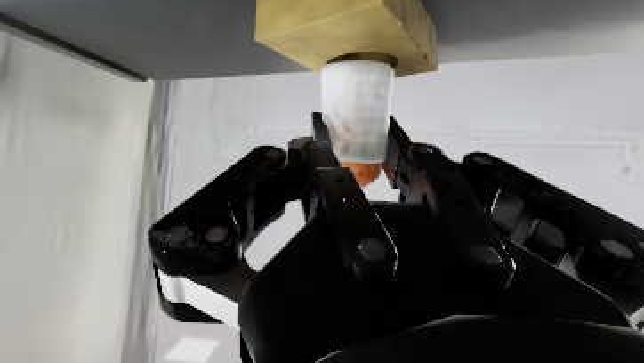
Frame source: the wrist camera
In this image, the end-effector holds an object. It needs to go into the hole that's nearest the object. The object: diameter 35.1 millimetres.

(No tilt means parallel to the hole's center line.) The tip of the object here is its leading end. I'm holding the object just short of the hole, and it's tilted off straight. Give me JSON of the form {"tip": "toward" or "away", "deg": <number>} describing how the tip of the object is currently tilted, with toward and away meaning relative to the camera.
{"tip": "toward", "deg": 8}
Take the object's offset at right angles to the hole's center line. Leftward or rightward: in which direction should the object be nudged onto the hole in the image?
Rightward
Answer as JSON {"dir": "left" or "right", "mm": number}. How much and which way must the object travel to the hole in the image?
{"dir": "right", "mm": 2.3}
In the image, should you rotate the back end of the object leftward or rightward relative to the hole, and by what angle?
Rightward, 3°
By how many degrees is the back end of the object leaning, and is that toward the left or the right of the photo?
3°, toward the left.
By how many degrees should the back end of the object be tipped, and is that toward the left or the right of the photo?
3°, toward the right.
